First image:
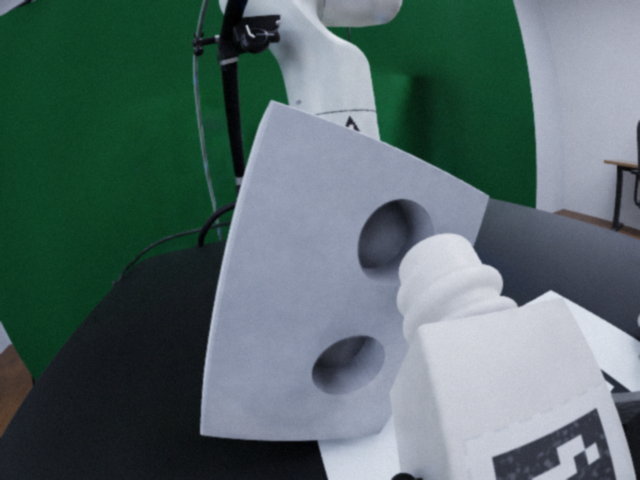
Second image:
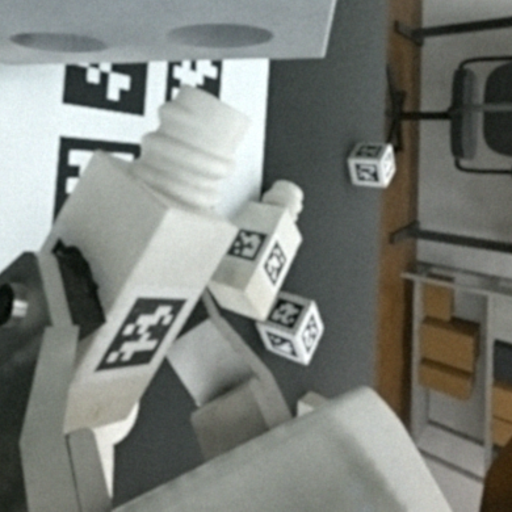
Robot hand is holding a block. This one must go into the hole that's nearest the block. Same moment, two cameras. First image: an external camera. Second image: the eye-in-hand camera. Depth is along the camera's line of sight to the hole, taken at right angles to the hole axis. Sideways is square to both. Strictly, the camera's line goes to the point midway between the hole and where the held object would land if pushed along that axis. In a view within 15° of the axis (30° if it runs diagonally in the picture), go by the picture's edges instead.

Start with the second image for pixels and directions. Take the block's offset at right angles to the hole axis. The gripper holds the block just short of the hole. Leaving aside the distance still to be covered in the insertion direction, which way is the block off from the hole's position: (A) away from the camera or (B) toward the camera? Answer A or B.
A

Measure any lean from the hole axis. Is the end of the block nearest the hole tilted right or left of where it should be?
right
